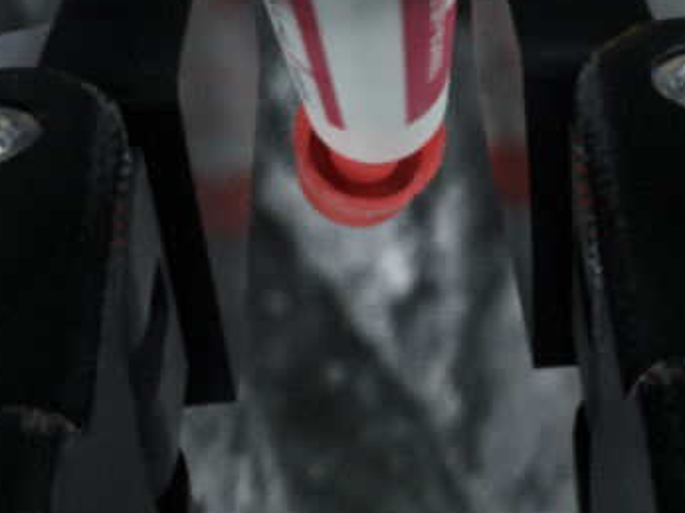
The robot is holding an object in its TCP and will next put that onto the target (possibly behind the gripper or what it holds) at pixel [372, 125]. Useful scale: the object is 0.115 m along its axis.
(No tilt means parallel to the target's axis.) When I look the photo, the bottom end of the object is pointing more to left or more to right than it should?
right

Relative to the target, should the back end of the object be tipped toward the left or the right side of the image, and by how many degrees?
Toward the right side, 6 degrees

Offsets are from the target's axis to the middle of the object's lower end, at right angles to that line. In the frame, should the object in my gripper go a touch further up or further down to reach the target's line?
down

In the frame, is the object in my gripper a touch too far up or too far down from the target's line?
up
